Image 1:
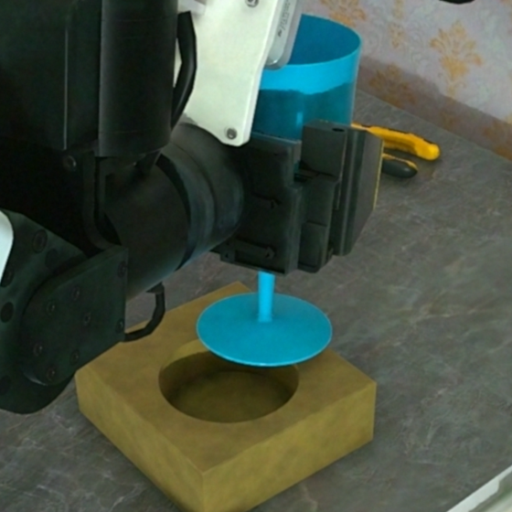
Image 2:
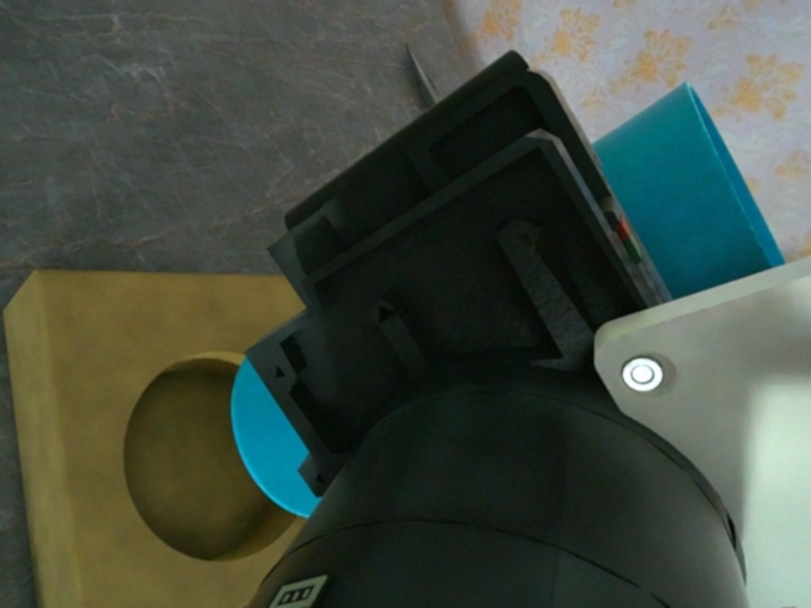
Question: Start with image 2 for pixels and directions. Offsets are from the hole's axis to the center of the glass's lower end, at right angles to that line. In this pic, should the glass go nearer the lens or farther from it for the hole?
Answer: Nearer
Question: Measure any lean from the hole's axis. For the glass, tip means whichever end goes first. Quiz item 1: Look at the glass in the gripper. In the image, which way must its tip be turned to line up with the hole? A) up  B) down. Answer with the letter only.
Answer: A
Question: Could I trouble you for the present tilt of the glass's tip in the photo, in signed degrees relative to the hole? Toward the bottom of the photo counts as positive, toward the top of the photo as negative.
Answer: +2°
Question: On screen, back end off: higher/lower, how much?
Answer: Higher, 2°
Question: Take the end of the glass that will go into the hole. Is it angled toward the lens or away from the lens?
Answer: Toward the lens
